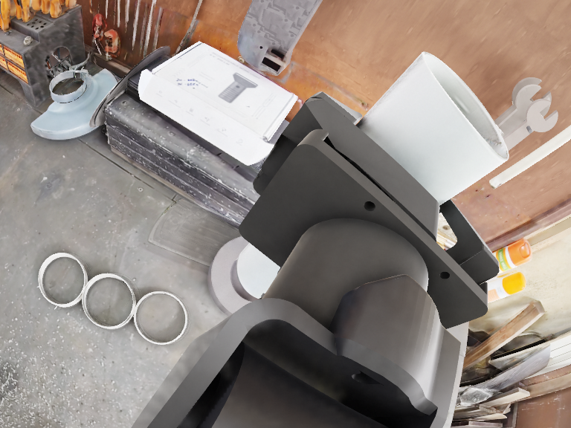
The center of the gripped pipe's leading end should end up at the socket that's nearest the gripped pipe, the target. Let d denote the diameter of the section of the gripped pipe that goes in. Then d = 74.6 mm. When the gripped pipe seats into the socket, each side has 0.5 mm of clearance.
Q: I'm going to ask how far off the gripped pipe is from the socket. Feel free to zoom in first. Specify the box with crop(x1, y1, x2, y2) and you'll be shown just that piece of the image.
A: crop(180, 230, 300, 350)
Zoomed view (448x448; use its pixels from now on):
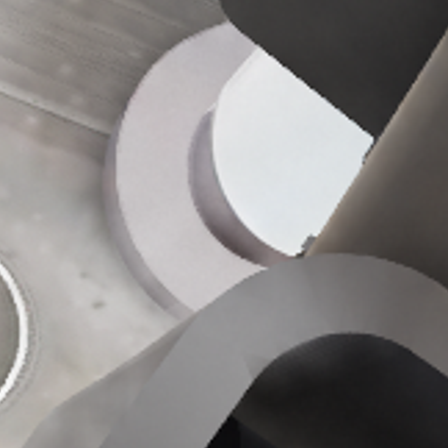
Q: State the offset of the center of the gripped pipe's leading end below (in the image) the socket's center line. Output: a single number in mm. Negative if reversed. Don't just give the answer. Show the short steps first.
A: Leading end at (311, 152), socket at (279, 174)
Gap along the axis ≈ 61.2 mm
Pushed straight in, it lands at (257, 191)
Its miss has a component of 19.8 px down in the image
Scale that way ≈ 2.48 px/mm
Offset = 19.8 / 2.48 = 8.0 mm
So: 8.0
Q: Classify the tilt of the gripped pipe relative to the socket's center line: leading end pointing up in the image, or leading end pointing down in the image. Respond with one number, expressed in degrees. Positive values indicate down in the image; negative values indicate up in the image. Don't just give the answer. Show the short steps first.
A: Leading end at (311, 152)
20 mm back along its center line: (334, 135)
If it were straight, that would be at (333, 137)
The difference has a component of 2.2 px up in the image
At about 2.97 px/mm, that's 2.2 / 2.97 = 0.7 mm
Its rear end leans asin(0.7 / 20) = 2° that way, so its leading end points down in the image
So: 2
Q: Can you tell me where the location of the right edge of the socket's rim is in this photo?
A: (368, 184)
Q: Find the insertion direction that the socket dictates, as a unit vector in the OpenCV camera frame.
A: [-0.41, 0.42, 0.81]
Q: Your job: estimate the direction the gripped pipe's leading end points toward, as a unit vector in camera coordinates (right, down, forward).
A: [-0.43, 0.45, 0.79]
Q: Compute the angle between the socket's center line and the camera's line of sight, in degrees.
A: 23 deg
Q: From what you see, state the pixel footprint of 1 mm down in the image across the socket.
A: 2.5
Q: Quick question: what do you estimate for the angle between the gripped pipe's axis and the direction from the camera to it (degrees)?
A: 27 deg
